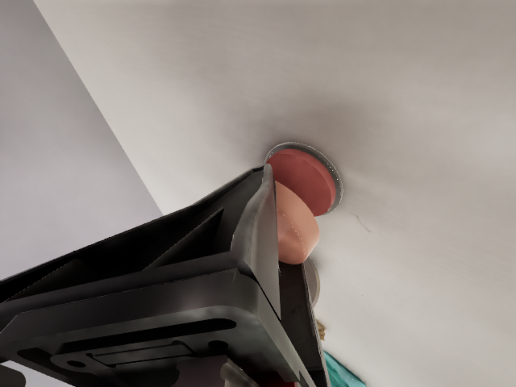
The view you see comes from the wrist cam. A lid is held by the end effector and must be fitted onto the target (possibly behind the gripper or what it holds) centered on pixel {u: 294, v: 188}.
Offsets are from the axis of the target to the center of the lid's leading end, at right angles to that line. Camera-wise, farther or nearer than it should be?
Farther
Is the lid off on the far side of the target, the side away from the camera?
Yes
